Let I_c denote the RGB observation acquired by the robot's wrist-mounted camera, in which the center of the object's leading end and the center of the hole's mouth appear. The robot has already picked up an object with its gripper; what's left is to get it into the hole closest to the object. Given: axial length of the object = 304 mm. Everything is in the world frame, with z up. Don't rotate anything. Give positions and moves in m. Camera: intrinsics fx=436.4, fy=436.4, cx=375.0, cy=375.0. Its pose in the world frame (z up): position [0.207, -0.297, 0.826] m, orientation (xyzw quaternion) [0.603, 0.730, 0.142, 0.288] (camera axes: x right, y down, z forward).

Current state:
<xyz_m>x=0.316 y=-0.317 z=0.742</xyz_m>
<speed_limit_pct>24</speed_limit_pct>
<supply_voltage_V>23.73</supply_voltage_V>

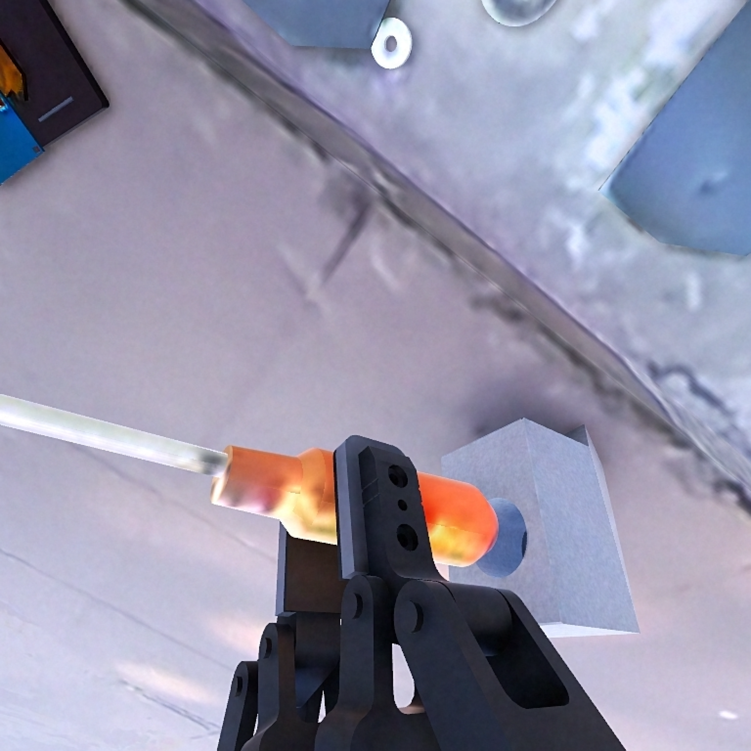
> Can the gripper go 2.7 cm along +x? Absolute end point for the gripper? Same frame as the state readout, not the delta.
x=0.343 y=-0.317 z=0.742
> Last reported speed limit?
24%
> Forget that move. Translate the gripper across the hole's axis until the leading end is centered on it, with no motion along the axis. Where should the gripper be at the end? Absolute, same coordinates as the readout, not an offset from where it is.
x=0.324 y=-0.324 z=0.738
